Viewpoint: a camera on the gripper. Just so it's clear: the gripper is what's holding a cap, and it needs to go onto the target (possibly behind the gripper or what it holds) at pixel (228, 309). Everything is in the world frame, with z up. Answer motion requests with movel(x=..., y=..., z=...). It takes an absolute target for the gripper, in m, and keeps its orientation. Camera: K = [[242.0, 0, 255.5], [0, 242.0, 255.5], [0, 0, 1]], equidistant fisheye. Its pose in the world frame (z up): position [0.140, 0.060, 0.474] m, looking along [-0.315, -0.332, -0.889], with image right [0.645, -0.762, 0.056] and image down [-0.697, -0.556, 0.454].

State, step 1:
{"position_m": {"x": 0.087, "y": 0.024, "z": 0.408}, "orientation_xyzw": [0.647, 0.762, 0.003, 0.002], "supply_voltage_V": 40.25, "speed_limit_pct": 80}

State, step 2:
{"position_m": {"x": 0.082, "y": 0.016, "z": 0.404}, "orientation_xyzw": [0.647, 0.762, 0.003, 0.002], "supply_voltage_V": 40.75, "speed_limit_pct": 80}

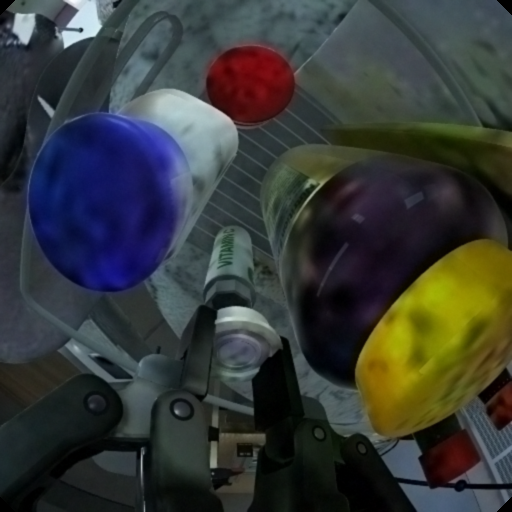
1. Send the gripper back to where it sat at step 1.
movel(x=0.087, y=0.024, z=0.408)

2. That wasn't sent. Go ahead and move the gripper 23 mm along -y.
movel(x=0.082, y=-0.007, z=0.404)
